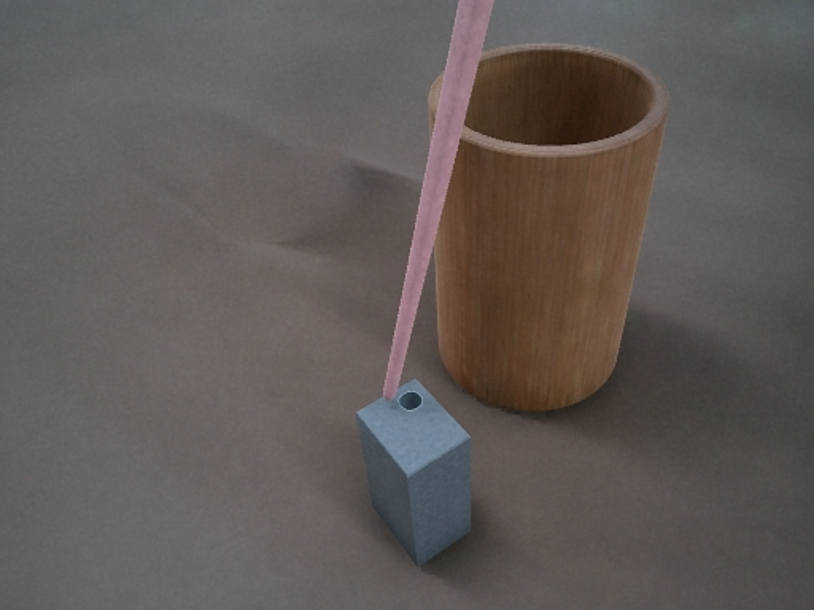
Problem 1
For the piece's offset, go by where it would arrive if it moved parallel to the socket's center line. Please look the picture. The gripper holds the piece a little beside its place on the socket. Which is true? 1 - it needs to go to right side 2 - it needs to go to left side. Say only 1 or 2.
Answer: 1
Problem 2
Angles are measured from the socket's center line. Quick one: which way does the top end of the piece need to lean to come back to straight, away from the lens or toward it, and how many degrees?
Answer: Toward the lens, 8°
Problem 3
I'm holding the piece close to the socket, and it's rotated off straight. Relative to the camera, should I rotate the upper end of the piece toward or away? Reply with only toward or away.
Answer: toward
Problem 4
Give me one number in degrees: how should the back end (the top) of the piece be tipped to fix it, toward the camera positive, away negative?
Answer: +8°
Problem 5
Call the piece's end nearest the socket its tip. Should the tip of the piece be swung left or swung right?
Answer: It should be swung right.
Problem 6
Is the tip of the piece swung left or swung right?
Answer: It's swung left.
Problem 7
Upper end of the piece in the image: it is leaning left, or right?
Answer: right
